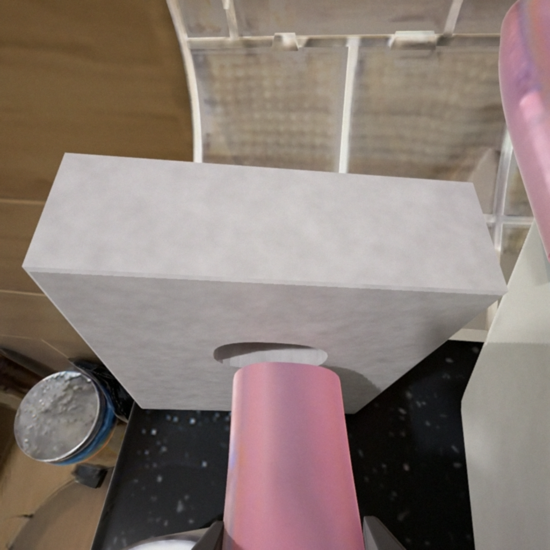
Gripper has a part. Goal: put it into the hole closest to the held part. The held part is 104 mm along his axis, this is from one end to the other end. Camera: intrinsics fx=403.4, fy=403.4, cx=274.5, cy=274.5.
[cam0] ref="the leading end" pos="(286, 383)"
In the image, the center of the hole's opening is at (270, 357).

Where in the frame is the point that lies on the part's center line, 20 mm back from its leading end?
(288, 443)
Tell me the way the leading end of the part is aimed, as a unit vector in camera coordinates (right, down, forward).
[-0.01, -0.67, 0.74]
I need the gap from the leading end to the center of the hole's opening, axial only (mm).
10 mm
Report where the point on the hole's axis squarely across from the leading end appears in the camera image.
(270, 387)
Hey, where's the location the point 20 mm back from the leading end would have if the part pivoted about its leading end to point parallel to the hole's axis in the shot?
(287, 450)
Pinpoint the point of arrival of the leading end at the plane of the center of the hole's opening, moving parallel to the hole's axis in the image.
(286, 352)
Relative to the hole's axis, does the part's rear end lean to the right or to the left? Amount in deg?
right, 1 deg
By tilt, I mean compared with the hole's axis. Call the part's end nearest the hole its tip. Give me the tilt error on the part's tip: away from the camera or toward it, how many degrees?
Away from the camera, 17°
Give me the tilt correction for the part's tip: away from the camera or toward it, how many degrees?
Toward the camera, 17°
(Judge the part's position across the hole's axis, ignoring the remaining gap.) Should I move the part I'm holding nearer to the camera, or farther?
I should move it farther.
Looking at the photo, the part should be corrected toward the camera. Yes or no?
No
